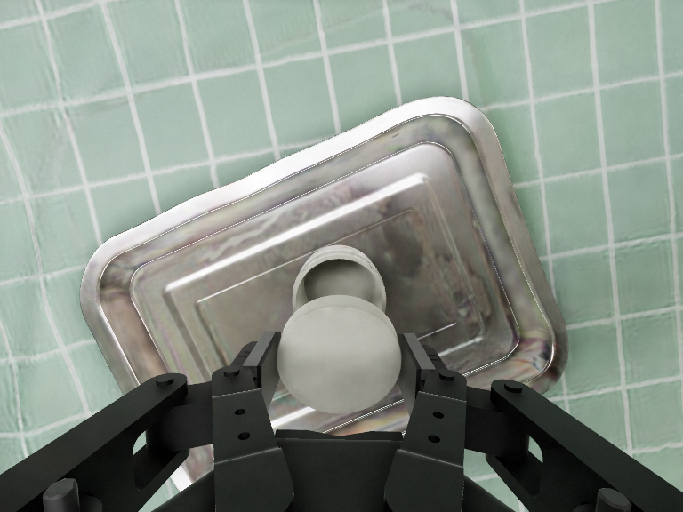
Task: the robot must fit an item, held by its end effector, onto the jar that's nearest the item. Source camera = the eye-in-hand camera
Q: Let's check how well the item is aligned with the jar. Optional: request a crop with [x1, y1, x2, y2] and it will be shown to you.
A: [250, 190, 490, 430]
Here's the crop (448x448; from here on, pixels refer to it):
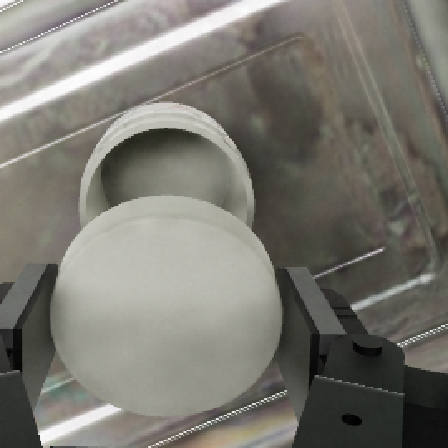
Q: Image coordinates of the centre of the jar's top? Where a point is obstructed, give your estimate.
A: (166, 208)
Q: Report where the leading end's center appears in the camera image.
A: (166, 295)
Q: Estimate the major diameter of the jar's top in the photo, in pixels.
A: 177 px
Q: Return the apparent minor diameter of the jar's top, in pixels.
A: 170 px
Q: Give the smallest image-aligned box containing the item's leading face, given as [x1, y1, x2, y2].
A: [57, 195, 275, 384]
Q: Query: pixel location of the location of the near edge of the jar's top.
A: (164, 120)
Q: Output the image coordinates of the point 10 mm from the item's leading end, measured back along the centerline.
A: (166, 319)
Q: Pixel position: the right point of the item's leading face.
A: (276, 293)
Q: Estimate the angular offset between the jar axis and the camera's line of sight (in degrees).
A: 14.4°
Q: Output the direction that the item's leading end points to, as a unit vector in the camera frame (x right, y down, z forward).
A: [0.00, -0.30, 0.95]
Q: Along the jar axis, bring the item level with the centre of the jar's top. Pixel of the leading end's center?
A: (166, 275)
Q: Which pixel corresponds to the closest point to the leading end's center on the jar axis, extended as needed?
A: (167, 222)
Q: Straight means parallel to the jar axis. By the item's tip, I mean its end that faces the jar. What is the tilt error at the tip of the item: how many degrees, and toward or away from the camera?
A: 10.9° toward the camera
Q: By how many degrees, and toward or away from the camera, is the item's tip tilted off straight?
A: 10.9 degrees, toward the camera.
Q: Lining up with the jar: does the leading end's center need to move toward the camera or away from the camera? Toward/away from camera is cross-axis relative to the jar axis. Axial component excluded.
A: Toward
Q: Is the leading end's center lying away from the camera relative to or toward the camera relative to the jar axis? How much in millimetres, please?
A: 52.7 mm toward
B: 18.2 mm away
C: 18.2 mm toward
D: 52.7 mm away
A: B
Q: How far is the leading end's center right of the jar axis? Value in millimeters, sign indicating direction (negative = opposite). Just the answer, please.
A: -0.6
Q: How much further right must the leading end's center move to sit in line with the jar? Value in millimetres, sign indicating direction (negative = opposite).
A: +0.6
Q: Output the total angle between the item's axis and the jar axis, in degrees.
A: 11.0°
